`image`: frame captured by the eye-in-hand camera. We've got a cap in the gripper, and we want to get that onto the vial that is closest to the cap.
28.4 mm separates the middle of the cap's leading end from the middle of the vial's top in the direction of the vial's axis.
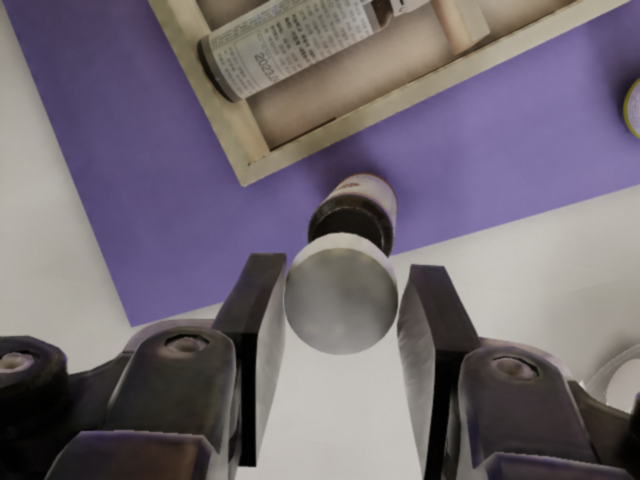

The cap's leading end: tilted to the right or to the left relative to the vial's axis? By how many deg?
4.9° left
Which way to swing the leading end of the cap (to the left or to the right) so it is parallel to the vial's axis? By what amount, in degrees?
4.9° right
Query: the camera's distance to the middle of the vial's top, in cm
14.2 cm
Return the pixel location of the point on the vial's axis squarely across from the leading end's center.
[333, 276]
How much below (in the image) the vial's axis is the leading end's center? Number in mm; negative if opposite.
1
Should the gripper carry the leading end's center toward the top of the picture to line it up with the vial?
Yes
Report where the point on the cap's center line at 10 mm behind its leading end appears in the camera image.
[340, 296]
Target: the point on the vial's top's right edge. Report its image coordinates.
[382, 246]
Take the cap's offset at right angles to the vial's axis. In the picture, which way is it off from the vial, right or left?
right
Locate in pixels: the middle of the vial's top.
[346, 245]
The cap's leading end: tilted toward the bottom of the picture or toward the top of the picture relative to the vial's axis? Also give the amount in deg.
0.7° up
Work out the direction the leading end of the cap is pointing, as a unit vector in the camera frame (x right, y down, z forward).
[0.06, -0.23, 0.97]
